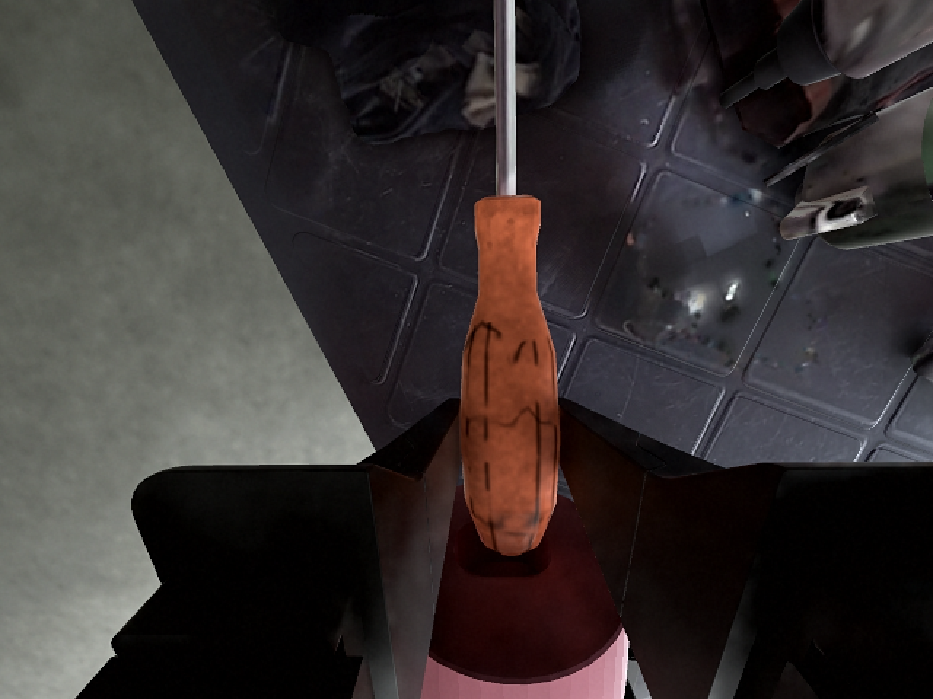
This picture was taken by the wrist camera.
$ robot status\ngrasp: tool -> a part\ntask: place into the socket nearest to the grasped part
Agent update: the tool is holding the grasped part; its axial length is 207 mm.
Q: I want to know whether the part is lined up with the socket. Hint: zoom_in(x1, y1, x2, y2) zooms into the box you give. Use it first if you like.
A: zoom_in(290, 150, 800, 660)
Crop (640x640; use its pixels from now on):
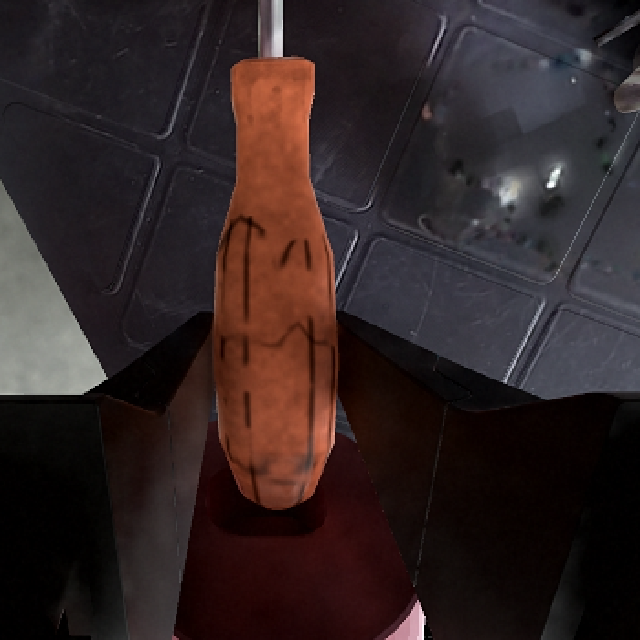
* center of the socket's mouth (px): (265, 496)
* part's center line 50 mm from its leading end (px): (273, 311)
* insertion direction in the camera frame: [0.03, 0.99, 0.16]
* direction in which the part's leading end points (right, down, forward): [0.02, 0.99, 0.11]
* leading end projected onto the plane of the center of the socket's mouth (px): (275, 498)
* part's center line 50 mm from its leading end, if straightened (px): (274, 314)

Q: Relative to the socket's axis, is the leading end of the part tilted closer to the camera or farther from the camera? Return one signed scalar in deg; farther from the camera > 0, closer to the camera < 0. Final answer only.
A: -2.8

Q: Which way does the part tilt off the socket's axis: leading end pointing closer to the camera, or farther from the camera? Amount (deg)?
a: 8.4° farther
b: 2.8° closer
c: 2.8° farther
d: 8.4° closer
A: b

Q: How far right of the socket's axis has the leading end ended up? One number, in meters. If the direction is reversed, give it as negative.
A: +0.0028

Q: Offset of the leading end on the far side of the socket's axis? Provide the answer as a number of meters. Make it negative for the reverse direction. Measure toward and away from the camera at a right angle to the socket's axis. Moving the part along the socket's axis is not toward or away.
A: -0.0006

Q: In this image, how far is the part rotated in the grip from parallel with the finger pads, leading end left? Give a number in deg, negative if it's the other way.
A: -0.4
